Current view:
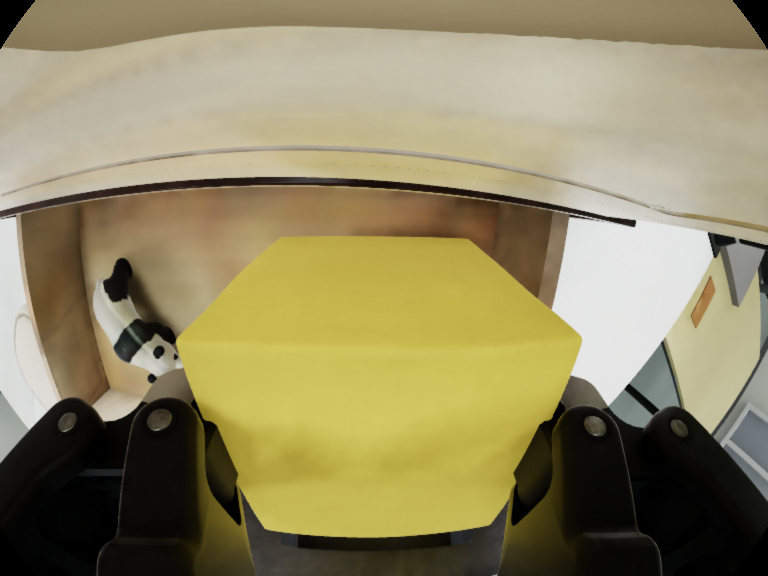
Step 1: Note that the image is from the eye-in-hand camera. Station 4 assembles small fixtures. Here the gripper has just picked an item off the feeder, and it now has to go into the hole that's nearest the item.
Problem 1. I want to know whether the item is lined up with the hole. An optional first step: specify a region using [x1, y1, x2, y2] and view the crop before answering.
[80, 166, 490, 576]
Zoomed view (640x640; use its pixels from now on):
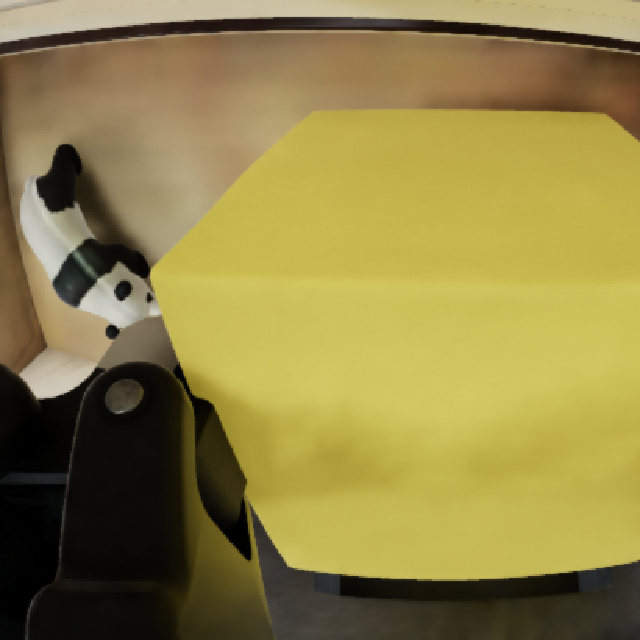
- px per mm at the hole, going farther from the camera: 4.0
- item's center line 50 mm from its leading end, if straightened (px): [475, 295]
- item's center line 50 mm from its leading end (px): [463, 228]

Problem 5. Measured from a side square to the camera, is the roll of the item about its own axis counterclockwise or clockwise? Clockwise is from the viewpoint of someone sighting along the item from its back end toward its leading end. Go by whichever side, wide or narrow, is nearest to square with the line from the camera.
counterclockwise
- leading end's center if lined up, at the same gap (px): [463, 447]
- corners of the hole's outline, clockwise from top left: [339, 347], [574, 348], [615, 586], [311, 592]

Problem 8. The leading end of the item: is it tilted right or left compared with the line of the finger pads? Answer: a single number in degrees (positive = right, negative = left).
+1.7
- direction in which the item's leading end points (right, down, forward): [-0.02, 0.92, 0.38]

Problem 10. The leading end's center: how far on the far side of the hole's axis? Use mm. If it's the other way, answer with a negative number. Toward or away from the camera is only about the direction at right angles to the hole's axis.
0

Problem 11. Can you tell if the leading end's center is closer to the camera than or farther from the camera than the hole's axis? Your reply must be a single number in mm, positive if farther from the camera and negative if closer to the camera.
0
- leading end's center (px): [460, 446]

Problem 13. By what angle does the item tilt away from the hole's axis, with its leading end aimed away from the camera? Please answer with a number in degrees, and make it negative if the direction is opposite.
-16.1

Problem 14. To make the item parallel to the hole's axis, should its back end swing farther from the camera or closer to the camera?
closer
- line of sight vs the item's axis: 37.5°
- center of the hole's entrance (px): [460, 465]
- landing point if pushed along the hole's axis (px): [458, 464]
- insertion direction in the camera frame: [-0.06, 0.78, 0.62]
